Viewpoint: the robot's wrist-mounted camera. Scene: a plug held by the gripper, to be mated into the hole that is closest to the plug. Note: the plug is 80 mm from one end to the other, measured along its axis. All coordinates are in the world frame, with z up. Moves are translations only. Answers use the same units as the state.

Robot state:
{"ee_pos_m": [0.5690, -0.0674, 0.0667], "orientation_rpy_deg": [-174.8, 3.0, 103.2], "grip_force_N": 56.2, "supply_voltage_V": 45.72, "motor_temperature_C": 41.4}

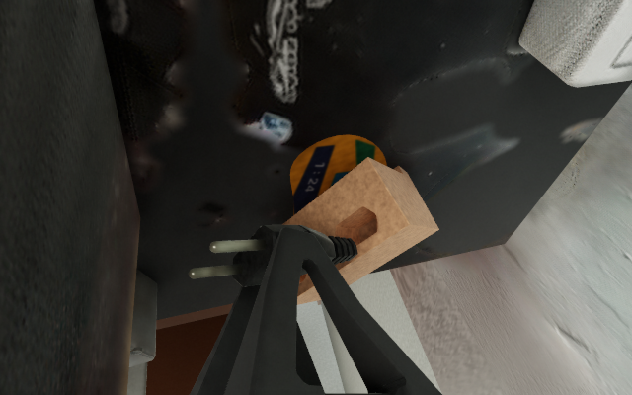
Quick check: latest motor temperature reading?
41.4 C
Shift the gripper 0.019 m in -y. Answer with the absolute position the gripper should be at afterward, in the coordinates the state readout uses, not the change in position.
[0.5690, -0.0864, 0.0667]
